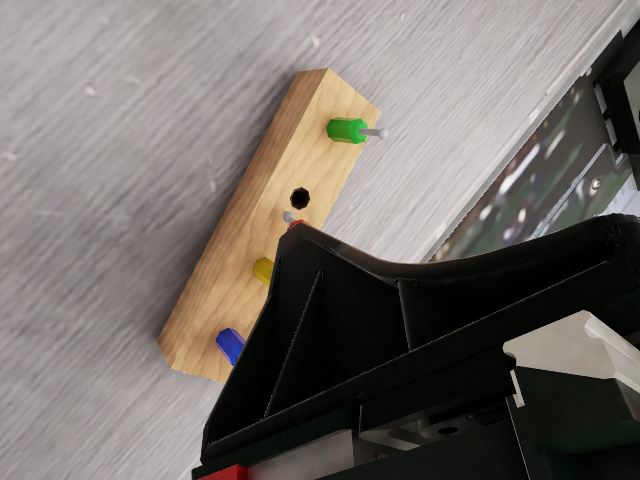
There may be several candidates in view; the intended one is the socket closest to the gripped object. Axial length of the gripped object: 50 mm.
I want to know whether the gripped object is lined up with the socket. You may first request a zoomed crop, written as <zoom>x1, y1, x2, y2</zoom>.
<zoom>230, 170, 330, 270</zoom>
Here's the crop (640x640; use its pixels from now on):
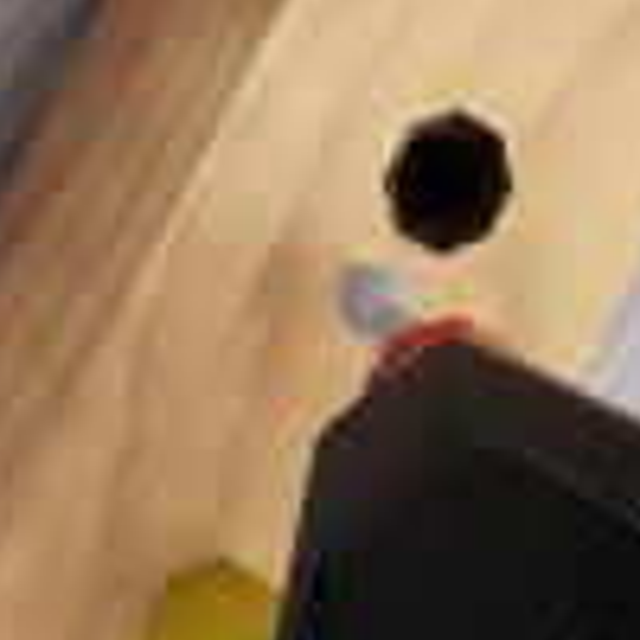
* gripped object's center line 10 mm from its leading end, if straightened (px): (427, 305)
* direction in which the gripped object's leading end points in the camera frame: [-0.36, -0.44, 0.82]
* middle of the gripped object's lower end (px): (351, 273)
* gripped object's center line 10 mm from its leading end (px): (401, 339)

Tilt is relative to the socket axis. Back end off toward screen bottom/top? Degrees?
Toward screen bottom, 14.0°

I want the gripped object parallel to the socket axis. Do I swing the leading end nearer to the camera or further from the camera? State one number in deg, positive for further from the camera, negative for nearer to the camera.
-3.5
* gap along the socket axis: 2.3 mm
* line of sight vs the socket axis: 30.0 degrees
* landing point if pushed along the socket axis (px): (335, 265)

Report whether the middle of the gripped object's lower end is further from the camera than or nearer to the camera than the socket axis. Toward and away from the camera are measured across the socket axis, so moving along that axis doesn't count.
nearer

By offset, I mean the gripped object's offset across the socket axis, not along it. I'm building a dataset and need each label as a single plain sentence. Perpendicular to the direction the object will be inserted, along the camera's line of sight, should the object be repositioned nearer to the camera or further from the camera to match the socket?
It should be repositioned further from the camera.
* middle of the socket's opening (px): (448, 182)
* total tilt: 14.4 degrees
